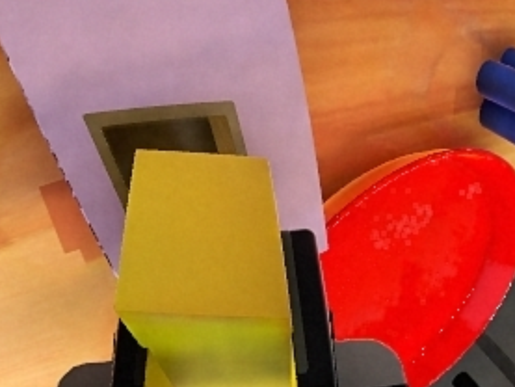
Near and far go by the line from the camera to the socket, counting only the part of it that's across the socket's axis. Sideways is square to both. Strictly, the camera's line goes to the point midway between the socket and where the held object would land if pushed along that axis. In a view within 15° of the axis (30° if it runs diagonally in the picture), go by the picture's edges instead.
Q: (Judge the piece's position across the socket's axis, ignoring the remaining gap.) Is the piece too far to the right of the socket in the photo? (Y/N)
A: Y

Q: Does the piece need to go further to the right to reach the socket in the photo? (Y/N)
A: N

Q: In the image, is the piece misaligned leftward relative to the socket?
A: No

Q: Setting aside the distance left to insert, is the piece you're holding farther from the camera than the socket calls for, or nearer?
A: Farther

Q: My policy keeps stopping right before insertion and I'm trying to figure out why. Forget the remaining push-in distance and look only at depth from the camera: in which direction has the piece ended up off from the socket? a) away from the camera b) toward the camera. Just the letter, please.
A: a

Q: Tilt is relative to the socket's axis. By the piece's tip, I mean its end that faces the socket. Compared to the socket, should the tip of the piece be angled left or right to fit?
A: Left.

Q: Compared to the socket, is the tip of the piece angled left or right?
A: Right.

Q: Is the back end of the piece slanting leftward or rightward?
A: It slants leftward.

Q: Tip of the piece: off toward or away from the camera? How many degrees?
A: Toward, 5°

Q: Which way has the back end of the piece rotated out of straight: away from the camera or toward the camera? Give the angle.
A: Away from the camera, 5°
